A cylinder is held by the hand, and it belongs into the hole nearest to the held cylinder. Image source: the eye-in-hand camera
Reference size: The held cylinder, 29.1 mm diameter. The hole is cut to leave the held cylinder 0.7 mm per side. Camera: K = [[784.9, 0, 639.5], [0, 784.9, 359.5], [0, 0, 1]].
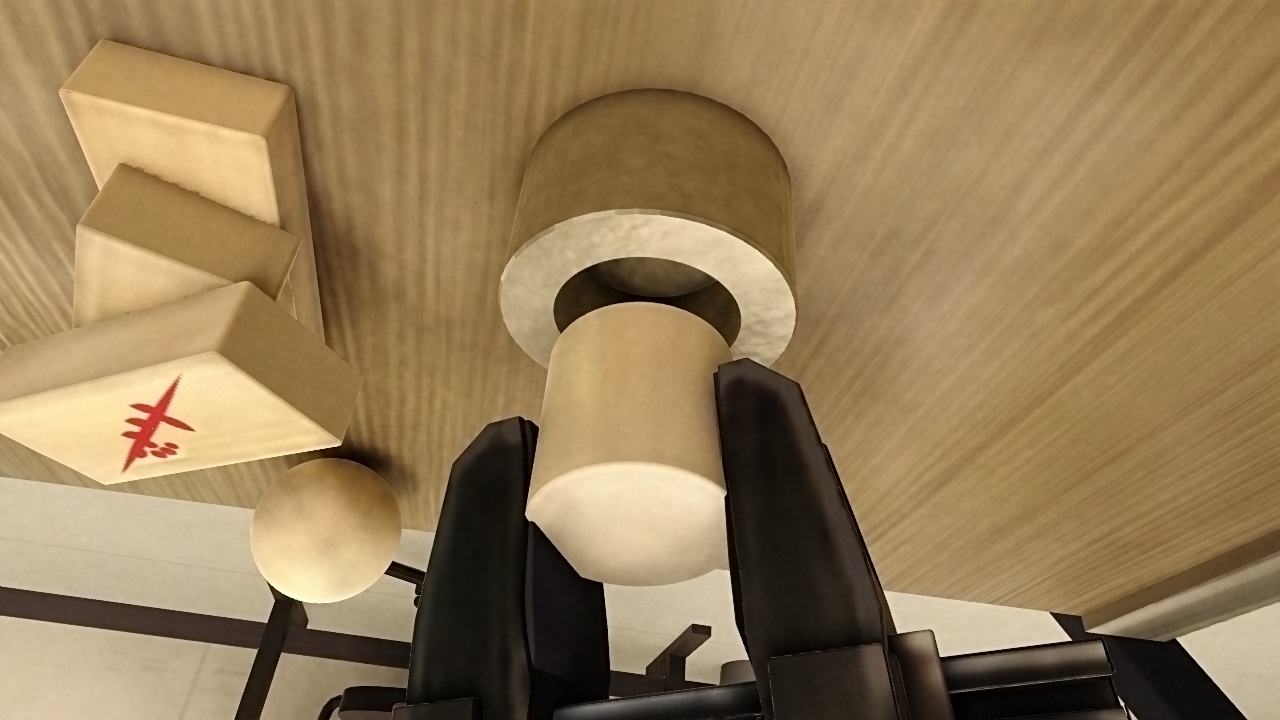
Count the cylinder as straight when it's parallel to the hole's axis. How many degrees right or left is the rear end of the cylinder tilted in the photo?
2° right.
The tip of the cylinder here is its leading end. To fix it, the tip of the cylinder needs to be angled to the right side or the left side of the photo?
It needs to be angled to the right side.
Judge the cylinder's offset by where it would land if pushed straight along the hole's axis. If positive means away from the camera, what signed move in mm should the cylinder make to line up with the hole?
-2.2 mm
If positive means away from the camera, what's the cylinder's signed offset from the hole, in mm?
+2.2 mm
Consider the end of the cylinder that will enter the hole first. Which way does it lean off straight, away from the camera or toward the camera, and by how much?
Away from the camera, 10°
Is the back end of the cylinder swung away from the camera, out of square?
No
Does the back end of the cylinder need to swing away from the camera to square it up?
Yes
